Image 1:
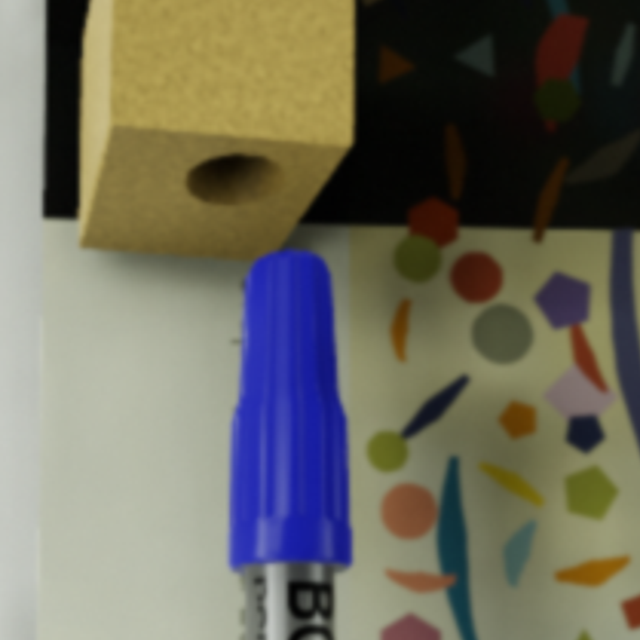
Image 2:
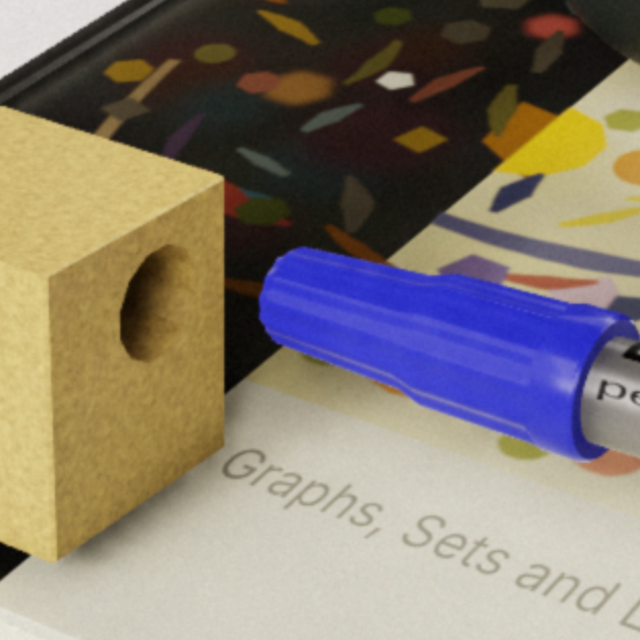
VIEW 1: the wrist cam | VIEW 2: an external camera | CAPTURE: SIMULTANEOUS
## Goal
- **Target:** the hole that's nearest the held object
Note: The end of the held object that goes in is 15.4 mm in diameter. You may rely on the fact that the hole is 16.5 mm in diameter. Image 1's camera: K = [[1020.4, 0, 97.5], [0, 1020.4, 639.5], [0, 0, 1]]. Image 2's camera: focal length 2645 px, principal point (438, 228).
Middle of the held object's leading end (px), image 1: (287, 266)
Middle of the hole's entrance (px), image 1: (235, 181)
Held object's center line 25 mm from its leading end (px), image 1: (288, 415)
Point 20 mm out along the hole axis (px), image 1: (233, 298)
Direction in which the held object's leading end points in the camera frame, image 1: [0.01, -1.00, 0.09]
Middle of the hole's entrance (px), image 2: (158, 303)
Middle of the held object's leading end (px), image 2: (284, 292)
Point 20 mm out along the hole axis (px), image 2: (277, 345)
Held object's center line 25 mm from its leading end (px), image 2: (440, 339)
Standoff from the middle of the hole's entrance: 15.1 mm
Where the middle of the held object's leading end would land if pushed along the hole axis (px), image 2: (195, 262)
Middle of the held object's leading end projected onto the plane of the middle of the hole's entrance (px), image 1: (288, 176)
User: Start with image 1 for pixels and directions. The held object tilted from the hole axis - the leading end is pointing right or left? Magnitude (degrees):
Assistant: 1° left
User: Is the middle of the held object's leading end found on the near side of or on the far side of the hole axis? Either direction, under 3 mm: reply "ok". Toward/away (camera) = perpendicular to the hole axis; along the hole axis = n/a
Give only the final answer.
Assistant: ok
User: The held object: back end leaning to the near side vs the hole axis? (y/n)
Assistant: Yes
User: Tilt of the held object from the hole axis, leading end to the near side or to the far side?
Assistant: Far side
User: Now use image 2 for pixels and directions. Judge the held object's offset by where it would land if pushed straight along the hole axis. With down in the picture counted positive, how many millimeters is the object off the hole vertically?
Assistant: -6.9 mm
